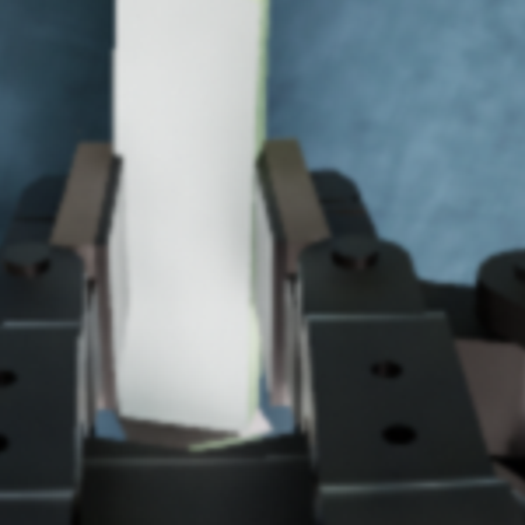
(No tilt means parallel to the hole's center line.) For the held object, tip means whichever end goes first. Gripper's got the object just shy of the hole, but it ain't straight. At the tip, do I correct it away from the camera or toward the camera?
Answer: Away

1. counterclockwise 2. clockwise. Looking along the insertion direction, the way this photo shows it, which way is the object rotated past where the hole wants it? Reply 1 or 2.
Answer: 2

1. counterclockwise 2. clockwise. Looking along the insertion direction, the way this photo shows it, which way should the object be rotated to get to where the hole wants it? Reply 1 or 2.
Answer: 1

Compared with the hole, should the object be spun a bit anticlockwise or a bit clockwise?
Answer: anticlockwise

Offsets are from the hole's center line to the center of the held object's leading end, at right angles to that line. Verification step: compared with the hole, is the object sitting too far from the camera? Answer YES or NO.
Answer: NO

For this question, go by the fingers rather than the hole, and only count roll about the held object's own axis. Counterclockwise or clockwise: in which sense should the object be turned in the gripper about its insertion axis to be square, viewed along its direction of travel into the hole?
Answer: Counterclockwise

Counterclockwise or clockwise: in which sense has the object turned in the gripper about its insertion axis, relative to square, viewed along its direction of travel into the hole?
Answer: Clockwise

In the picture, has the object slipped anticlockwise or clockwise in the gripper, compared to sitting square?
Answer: clockwise
